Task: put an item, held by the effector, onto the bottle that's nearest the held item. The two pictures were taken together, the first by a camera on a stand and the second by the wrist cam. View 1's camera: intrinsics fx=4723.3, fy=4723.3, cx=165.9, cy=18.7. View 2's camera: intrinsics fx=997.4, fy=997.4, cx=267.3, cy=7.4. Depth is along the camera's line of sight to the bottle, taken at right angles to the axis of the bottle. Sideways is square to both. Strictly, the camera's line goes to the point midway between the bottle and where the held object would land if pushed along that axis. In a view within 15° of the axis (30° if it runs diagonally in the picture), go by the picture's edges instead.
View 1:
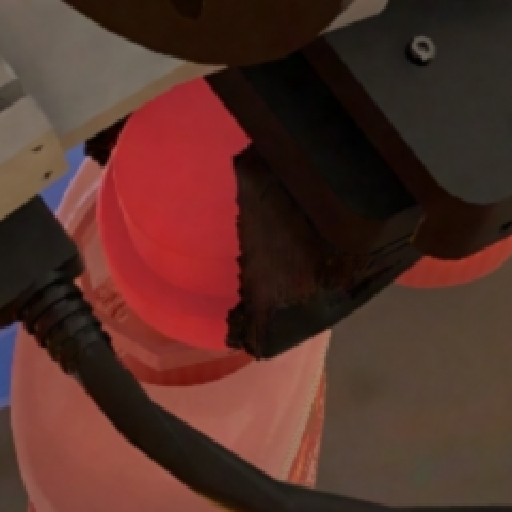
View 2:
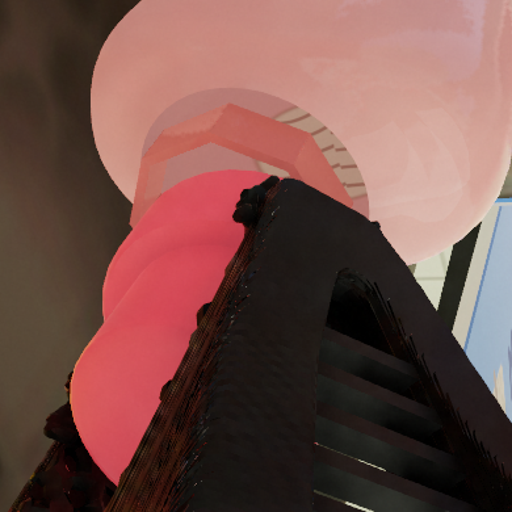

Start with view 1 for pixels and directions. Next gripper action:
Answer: Tilt the item's back end 5 degrees to the right and 2 degrees toward the viewer, pivoting on its leading end. Move the item 7 mm to the left and 3 mm toward the viewer. Then slide it straight on.
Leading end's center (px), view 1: x=229, y=228
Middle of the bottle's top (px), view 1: x=176, y=254
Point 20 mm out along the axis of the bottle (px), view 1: x=176, y=212
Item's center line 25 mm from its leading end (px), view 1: x=214, y=167
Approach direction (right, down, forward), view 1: [0.00, 0.34, 0.94]
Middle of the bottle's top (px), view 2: x=229, y=229
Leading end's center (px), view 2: x=256, y=291
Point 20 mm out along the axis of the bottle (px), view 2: x=171, y=332
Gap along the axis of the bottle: 4 mm
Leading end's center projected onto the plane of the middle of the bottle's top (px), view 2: x=265, y=273
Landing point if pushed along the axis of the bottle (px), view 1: x=228, y=236

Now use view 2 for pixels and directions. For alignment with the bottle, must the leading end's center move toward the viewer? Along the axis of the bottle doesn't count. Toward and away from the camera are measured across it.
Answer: Yes

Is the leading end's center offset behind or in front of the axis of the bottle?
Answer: Behind
